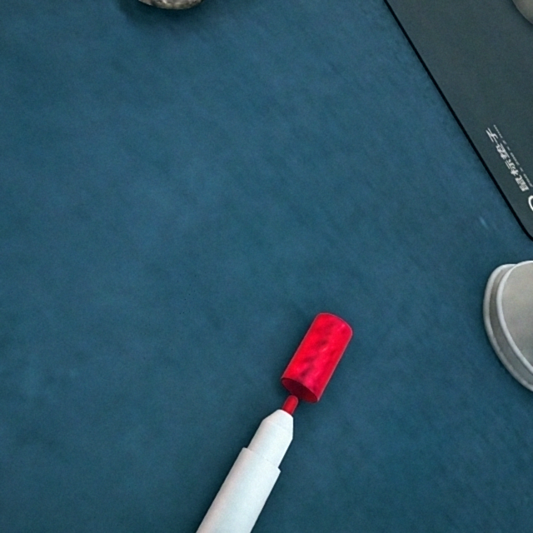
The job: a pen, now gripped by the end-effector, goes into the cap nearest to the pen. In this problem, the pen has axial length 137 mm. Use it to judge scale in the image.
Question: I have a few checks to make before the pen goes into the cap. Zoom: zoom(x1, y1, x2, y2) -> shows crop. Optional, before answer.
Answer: zoom(200, 320, 340, 460)
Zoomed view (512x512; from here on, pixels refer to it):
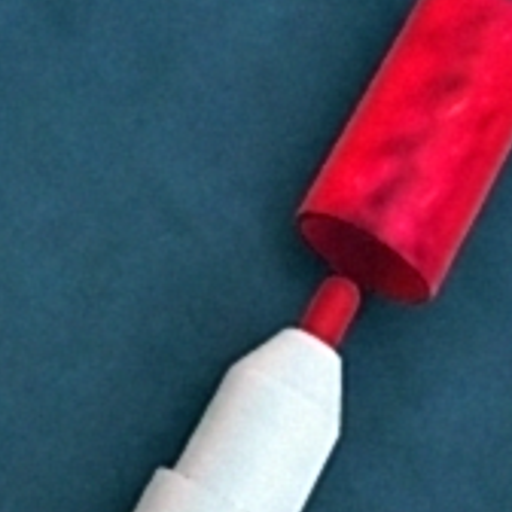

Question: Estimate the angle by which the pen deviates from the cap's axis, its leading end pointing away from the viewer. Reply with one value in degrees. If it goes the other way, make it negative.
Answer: -1

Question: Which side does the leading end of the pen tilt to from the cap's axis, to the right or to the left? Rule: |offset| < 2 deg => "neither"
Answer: neither

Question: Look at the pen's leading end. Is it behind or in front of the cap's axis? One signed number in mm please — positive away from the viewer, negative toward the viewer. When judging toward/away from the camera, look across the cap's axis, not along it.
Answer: -0.4
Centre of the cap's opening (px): [361, 260]
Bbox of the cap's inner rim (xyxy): [302, 219, 422, 300]
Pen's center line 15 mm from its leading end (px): [273, 420]
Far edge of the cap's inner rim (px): [351, 278]
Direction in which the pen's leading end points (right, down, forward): [0.49, -0.72, 0.49]

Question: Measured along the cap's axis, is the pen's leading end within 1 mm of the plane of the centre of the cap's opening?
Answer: No
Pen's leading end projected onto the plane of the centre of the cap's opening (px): [359, 257]
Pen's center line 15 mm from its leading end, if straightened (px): [271, 418]
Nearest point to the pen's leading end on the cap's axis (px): [348, 284]
